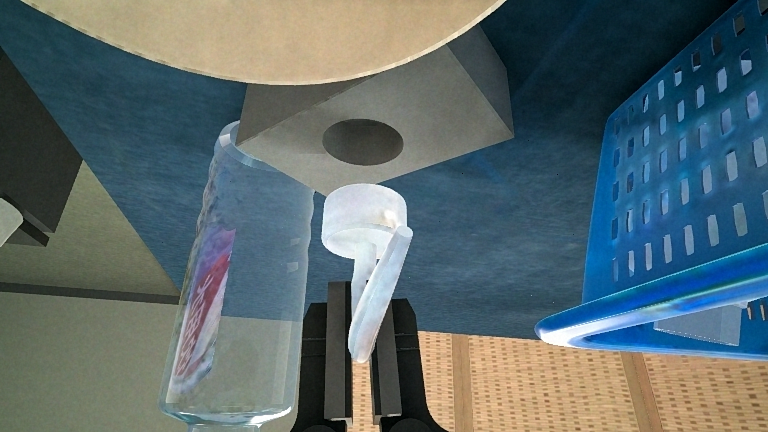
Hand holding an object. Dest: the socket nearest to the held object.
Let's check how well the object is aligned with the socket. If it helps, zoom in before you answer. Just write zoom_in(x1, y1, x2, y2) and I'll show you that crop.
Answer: zoom_in(200, 12, 620, 432)
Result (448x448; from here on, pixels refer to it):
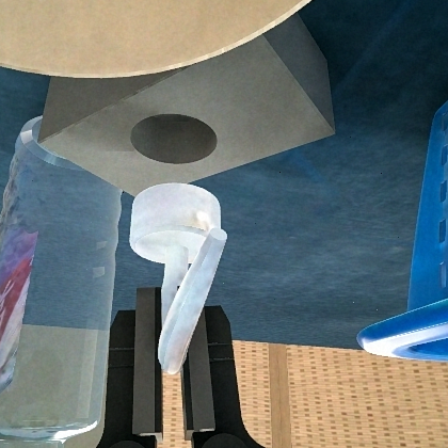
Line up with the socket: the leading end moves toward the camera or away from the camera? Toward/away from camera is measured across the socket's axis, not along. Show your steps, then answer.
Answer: Leading end at [176, 204], socket at [173, 141]
Gap along the axis ≈ 24.8 mm
Pushed straight in, it lands at [179, 145]
Its miss has a component of 3.9 px away from the camera
Scale that way ≈ 1.5 px/mm
Offset = 3.9 / 1.5 = 2.6 mm
So: Toward
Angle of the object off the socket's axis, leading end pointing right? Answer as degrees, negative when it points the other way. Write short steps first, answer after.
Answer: Leading end at [176, 204]
50 mm back along its center line: [173, 347]
If it were straight, that would be at [168, 349]
The difference has a component of 4.4 px right
At about 3.29 px/mm, that's 4.4 / 3.29 = 1.3 mm
Its tail end leans asin(1.3 / 50) = 1° that way, so its leading end points left
So: -1
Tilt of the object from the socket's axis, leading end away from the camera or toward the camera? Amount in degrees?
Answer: 4° away
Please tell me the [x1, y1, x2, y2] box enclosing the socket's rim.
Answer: [130, 114, 217, 163]
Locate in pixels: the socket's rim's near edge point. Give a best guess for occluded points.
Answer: [175, 113]
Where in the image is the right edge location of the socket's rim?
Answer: [217, 143]
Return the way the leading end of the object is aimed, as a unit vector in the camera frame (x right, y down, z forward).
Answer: [0.00, -0.88, 0.48]
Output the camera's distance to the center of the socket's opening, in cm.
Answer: 16.7 cm
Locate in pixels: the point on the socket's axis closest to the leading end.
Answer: [170, 200]
